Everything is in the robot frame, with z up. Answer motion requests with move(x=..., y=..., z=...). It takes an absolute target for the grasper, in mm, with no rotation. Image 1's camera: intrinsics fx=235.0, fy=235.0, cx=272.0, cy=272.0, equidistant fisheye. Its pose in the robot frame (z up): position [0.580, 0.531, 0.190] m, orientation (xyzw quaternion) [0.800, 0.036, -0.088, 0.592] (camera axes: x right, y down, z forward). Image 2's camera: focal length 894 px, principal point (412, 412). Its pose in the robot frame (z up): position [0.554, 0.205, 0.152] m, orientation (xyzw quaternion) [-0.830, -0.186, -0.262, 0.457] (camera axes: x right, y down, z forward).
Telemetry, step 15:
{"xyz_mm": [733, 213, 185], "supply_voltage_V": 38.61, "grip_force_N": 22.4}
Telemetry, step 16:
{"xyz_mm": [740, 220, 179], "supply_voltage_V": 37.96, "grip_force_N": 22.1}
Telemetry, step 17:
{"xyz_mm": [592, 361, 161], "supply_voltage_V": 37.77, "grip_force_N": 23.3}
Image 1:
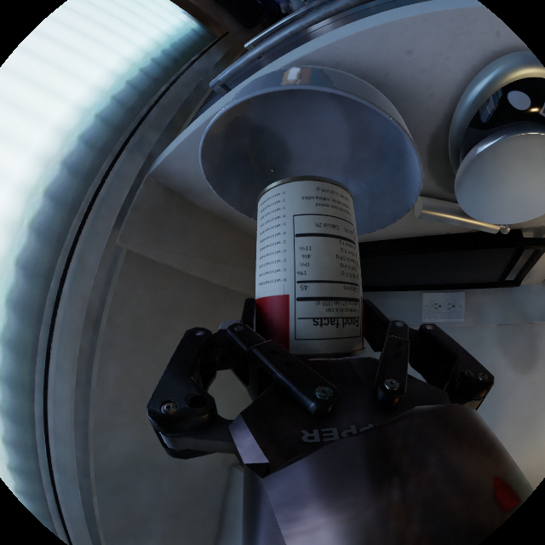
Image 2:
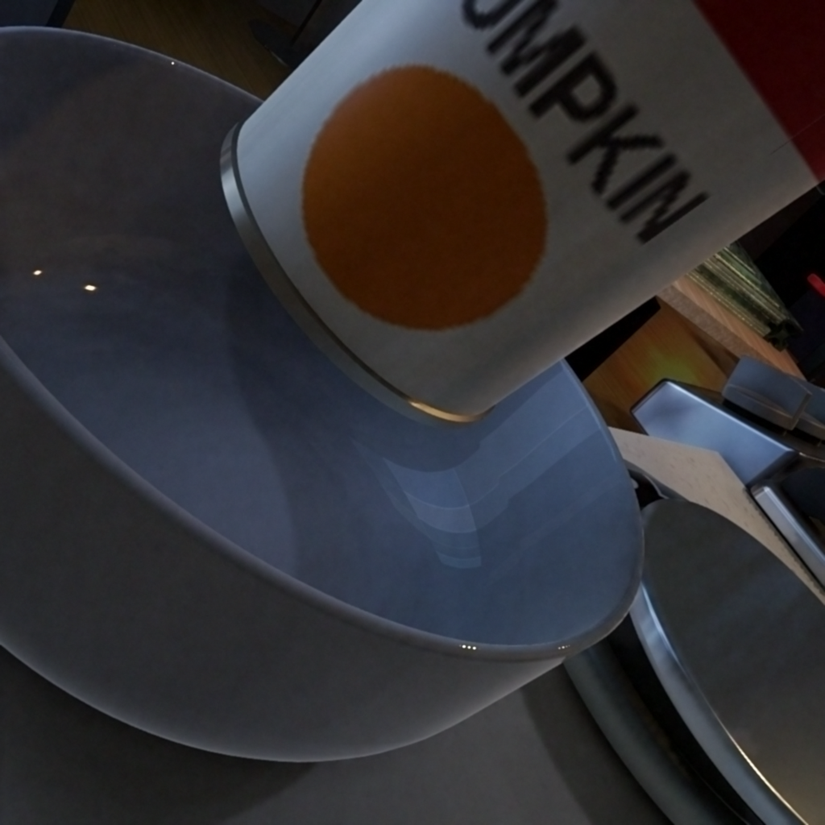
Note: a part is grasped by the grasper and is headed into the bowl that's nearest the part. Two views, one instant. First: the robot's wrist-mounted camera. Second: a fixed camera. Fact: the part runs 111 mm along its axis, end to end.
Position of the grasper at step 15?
[733, 213, 185]
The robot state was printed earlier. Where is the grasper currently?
[592, 361, 161]
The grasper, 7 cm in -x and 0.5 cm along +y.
move(x=522, y=366, z=161)
